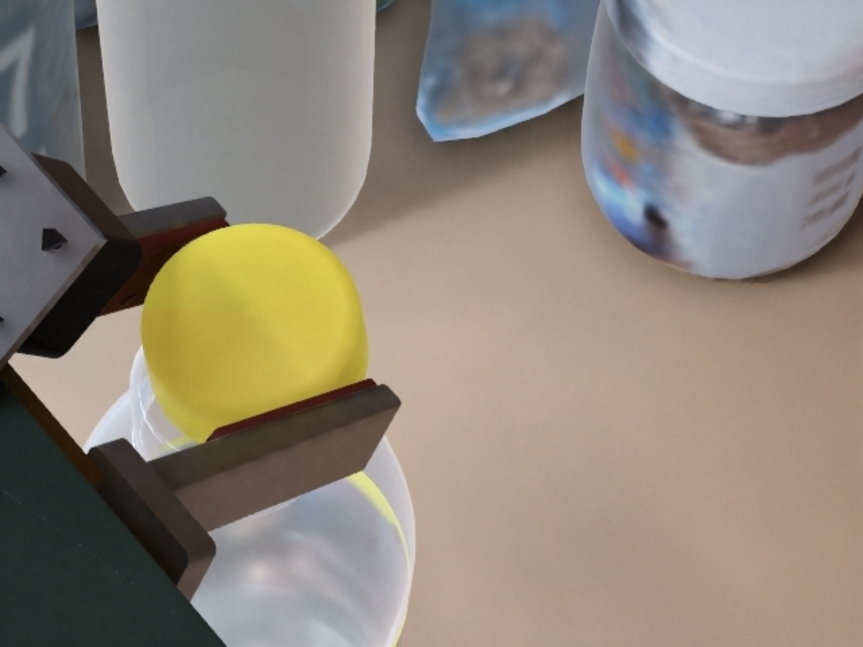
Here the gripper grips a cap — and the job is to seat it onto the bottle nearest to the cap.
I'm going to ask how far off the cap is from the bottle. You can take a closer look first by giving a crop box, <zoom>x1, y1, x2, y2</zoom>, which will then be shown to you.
<zoom>0, 170, 470, 640</zoom>
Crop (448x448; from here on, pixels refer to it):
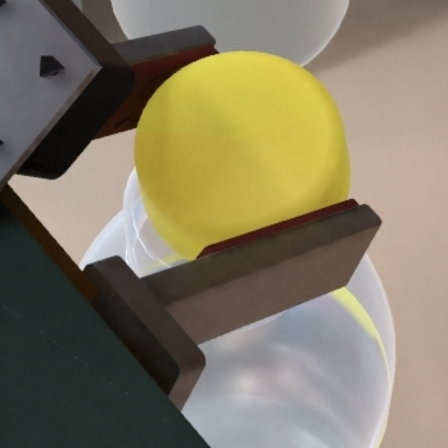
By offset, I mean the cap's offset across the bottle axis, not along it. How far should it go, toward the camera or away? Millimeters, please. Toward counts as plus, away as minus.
+3.4 mm
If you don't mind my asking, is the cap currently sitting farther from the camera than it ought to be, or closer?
farther
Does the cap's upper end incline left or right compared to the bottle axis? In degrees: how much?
Left, 4.4 deg
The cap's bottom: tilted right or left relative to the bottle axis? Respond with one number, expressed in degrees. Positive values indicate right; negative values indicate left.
4.4
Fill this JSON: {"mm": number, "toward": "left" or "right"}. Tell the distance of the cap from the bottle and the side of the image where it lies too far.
{"mm": 5.3, "toward": "right"}
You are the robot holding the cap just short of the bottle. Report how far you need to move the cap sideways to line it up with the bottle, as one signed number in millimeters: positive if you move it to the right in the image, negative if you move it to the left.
-5.3 mm
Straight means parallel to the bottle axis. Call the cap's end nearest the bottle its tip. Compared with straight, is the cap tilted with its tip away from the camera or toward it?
It's tilted with its tip away from the camera.
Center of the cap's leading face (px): (246, 179)
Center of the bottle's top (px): (219, 203)
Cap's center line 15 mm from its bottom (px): (238, 143)
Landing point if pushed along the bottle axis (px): (246, 187)
